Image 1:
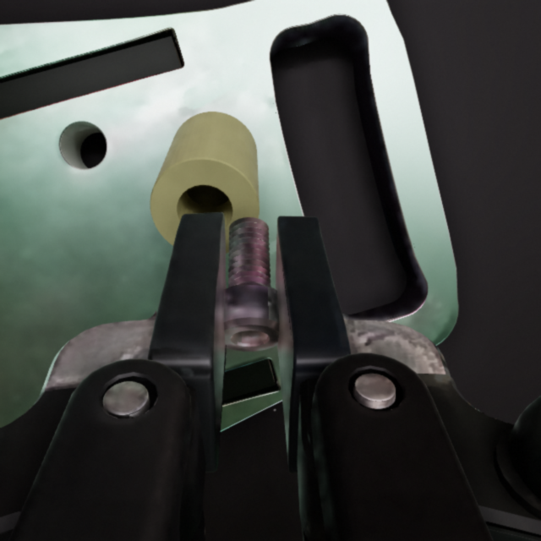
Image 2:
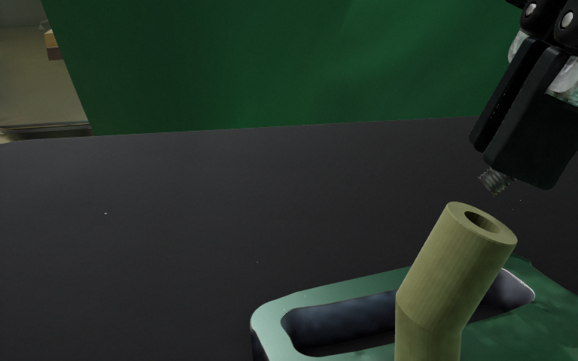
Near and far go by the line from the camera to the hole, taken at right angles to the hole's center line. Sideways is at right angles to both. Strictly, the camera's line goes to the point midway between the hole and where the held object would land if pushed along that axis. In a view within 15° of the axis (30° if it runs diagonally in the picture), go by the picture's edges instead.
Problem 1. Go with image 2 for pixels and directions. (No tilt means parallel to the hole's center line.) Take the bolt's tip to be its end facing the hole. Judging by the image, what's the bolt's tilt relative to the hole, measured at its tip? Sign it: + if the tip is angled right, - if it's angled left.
-21°
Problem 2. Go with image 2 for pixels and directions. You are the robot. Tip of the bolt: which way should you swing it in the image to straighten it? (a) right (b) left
a
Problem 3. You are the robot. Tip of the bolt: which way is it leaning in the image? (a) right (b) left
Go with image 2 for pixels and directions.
b
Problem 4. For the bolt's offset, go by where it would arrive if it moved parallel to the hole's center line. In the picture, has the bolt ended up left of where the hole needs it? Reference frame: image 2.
Yes
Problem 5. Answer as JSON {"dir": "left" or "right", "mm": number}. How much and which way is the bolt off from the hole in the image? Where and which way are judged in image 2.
{"dir": "left", "mm": 4.3}
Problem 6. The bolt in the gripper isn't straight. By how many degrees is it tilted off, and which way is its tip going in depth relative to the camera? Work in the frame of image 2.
13°, tip toward the camera
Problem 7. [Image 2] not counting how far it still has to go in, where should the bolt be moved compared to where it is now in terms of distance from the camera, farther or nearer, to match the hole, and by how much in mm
nearer, 8.2 mm
